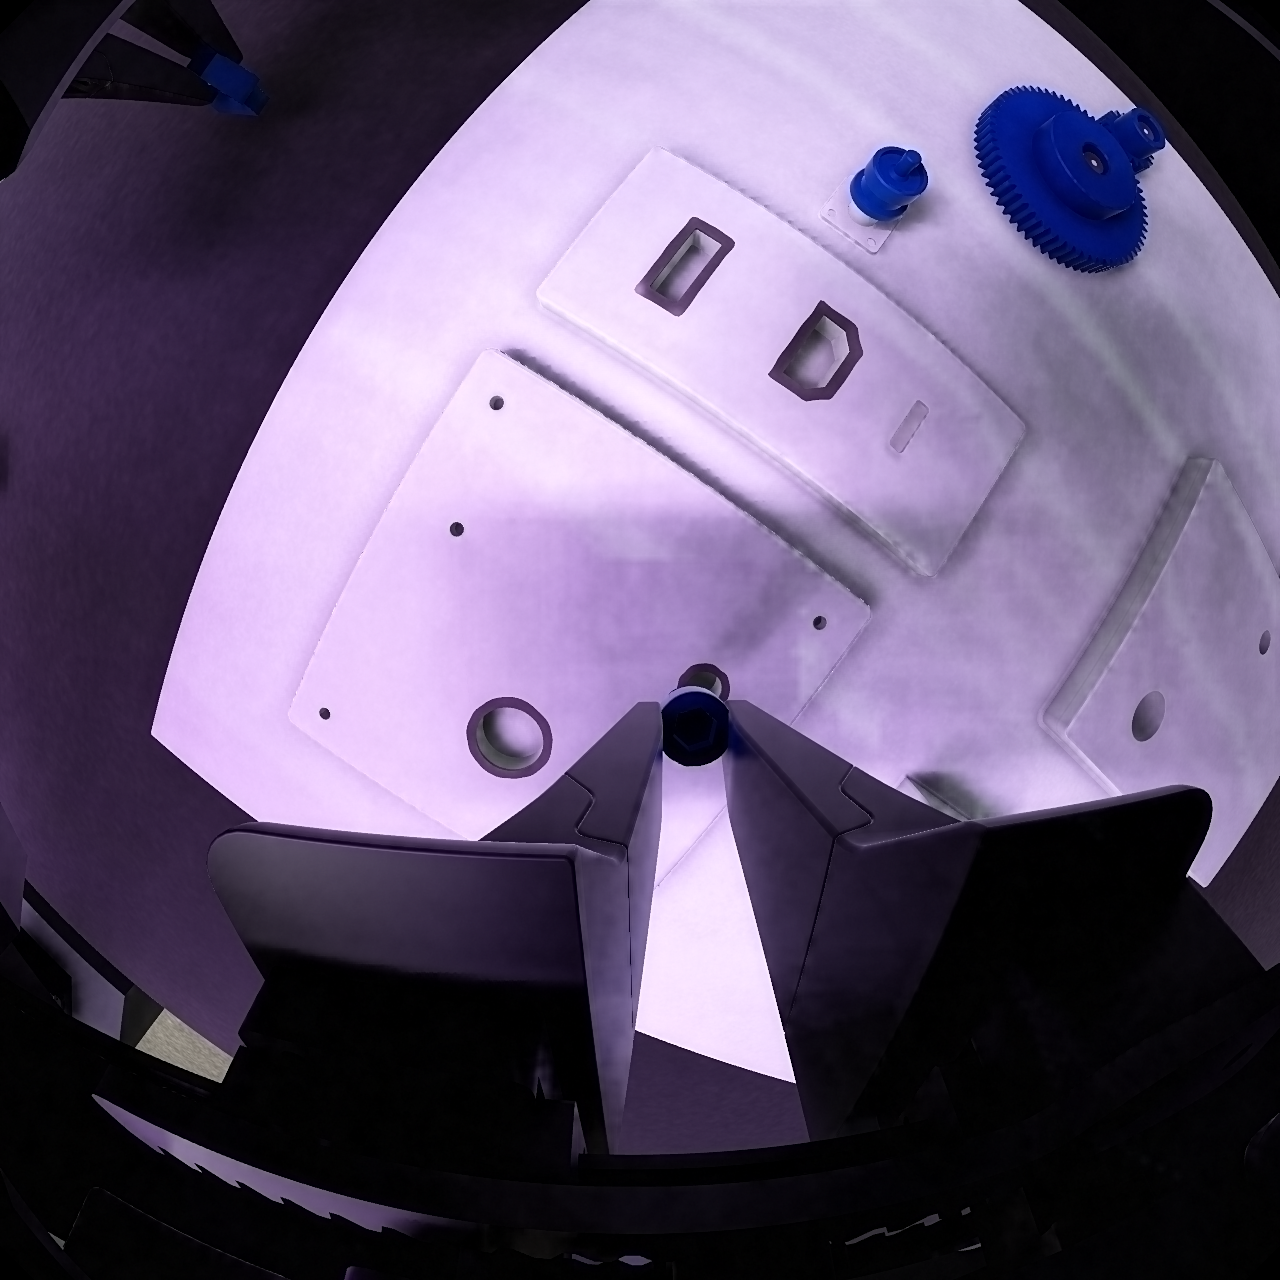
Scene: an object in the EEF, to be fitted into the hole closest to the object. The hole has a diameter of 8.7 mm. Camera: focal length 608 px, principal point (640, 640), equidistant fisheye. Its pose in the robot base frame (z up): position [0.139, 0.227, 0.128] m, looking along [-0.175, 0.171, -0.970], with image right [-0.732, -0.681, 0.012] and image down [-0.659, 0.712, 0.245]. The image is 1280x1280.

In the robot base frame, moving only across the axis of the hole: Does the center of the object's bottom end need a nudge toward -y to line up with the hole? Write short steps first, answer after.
Move to the right ≈ 5.4 mm, along [-0.51, -0.86, 0.00]
Move further from the camera ≈ 3.2 mm, along [-0.86, 0.51, 0.00]
y: 5.4 × -0.86 + 3.2 × 0.51 = -3.0 mm
Final answer: Yes

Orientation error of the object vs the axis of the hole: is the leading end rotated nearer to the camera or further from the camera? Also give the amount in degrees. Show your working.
If it were straight, the object would be seen about 21° from end-on
It's seen about 9° from end-on
Its tail end leans 21 - 9 = 12° nearer to the camera, so its leading end points further from the camera
Final answer: 12° further

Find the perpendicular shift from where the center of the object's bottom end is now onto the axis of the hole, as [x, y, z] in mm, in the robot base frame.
[-5.5, -3.1, 0.0]

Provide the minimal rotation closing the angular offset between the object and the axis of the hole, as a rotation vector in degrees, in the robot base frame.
[-9, -9, 0]

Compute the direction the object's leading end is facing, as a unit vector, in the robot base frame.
[-0.15, 0.15, -0.98]

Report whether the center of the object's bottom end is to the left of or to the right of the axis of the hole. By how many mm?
5.4 mm left

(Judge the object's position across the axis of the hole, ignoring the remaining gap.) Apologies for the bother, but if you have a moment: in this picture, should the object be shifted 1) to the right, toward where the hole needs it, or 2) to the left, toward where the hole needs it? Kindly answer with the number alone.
1

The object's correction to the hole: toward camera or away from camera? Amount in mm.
Away from camera, 3.2 mm.

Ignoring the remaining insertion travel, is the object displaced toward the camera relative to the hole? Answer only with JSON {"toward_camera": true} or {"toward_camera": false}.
{"toward_camera": true}

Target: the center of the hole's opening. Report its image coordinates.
(703, 689)

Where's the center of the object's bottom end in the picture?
(683, 706)

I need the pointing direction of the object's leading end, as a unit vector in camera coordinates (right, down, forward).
[0.00, -0.03, 1.00]

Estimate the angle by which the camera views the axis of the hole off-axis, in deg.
20

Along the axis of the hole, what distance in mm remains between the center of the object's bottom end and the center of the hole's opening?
15.3 mm

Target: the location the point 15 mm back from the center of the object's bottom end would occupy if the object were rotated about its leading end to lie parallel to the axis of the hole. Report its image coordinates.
(689, 733)

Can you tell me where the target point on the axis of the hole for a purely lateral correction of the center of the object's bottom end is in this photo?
(711, 712)

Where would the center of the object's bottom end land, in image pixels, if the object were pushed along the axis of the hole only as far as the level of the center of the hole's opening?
(678, 683)
